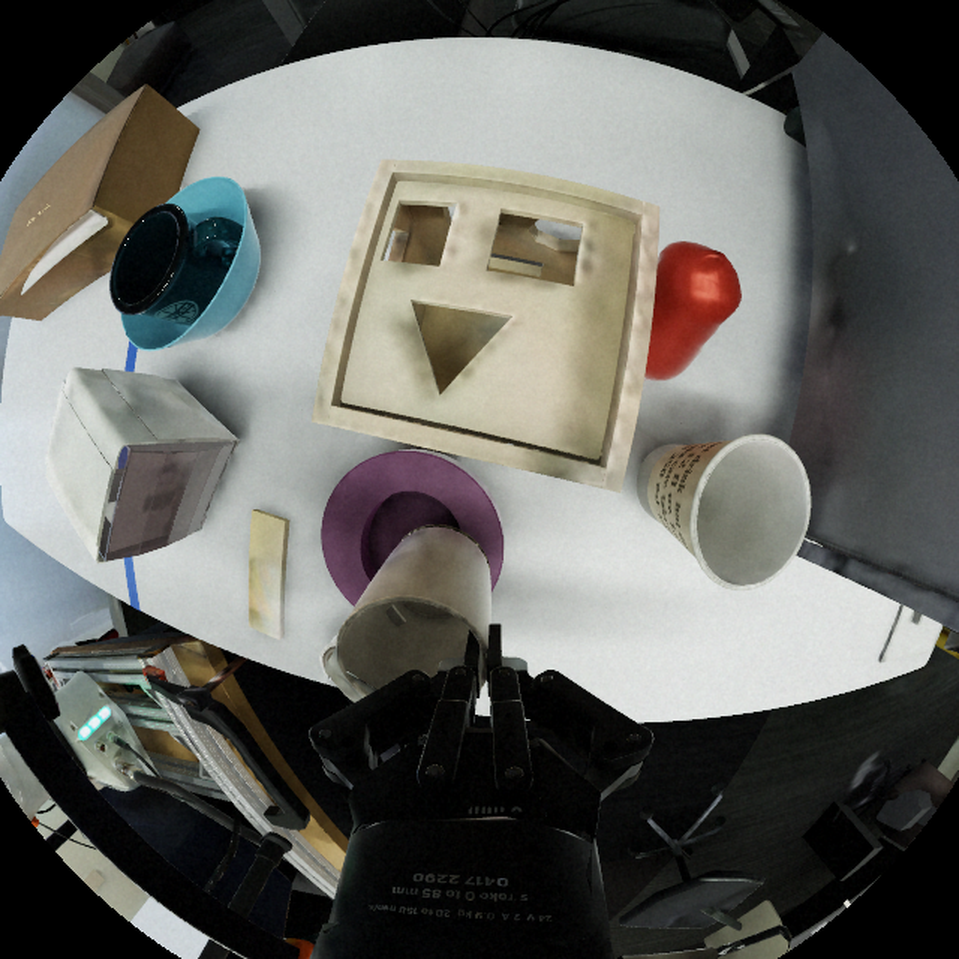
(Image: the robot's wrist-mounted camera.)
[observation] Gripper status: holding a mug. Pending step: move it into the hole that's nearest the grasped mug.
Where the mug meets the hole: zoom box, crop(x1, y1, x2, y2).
crop(290, 410, 600, 720)
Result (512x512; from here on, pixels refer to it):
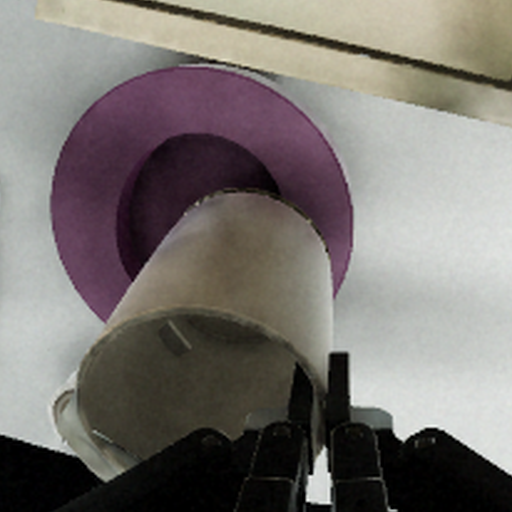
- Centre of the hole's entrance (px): (193, 225)
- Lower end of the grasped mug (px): (241, 273)
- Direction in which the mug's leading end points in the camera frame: [0.06, -0.21, 0.98]
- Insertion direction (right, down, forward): [0.06, -0.11, 0.99]
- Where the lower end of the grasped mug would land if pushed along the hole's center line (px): (243, 269)

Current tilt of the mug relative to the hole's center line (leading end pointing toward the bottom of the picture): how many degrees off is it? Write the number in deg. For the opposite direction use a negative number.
-5

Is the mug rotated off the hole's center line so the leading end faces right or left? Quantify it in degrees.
0°

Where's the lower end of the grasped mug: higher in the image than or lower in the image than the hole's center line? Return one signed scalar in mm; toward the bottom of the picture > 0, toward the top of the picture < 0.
19.9

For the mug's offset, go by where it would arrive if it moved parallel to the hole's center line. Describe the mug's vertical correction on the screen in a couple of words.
Move it up
